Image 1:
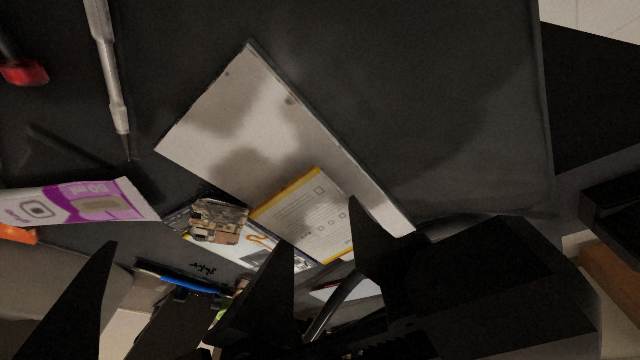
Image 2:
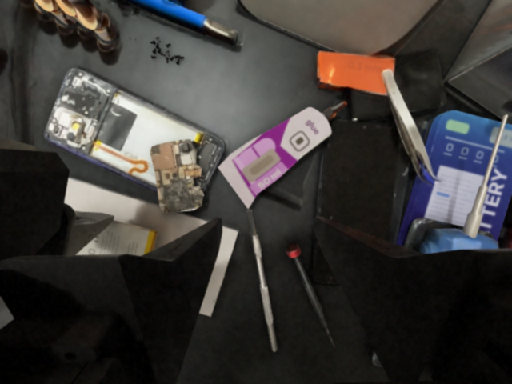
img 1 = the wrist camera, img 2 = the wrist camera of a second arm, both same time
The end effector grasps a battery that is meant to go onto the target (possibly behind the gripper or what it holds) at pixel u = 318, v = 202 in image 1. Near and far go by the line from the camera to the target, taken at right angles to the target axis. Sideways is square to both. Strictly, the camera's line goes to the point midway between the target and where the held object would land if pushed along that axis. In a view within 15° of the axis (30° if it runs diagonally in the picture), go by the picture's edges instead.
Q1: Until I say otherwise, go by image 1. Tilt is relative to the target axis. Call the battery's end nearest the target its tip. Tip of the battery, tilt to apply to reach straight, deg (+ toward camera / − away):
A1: 7.2°
